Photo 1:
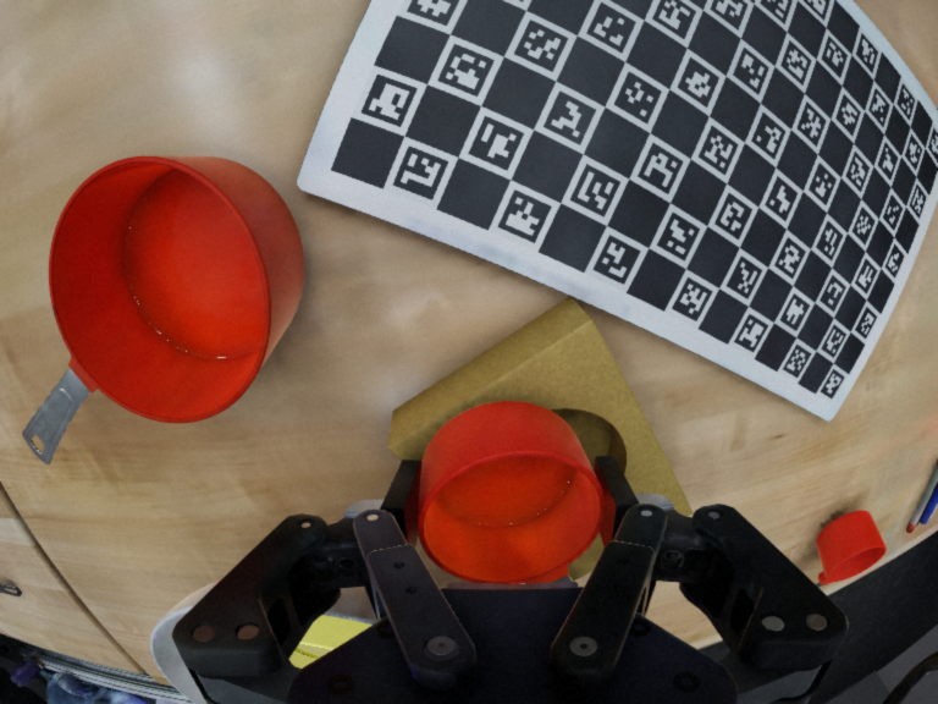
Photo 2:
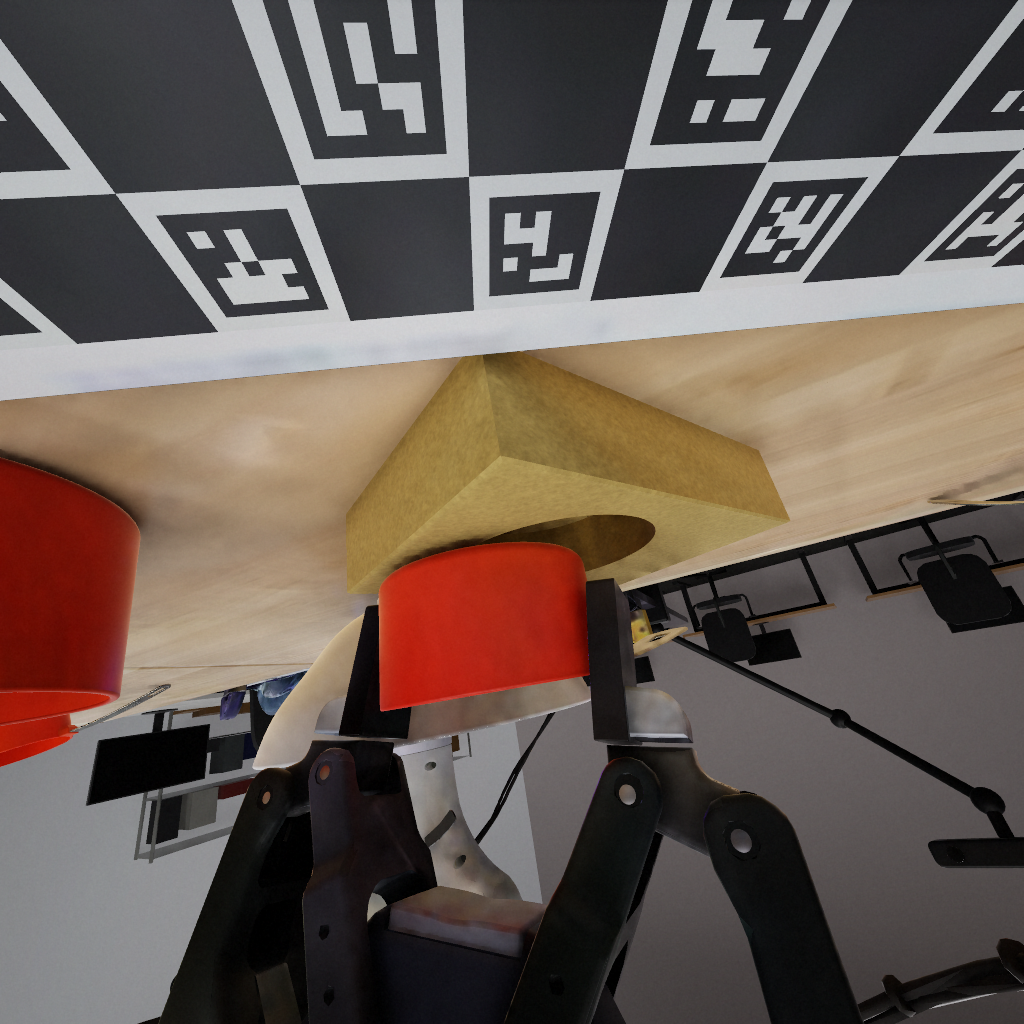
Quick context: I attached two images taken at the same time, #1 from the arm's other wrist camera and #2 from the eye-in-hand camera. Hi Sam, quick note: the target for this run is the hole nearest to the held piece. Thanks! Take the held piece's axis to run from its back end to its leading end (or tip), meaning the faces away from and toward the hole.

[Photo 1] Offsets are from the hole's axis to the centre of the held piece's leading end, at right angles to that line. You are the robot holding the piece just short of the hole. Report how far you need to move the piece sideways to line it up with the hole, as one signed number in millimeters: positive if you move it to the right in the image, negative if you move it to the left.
+18.2 mm
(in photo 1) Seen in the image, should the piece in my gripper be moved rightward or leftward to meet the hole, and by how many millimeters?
Rightward, 18.2 mm
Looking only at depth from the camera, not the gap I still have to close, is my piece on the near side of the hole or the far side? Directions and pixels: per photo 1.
It's on the near side.
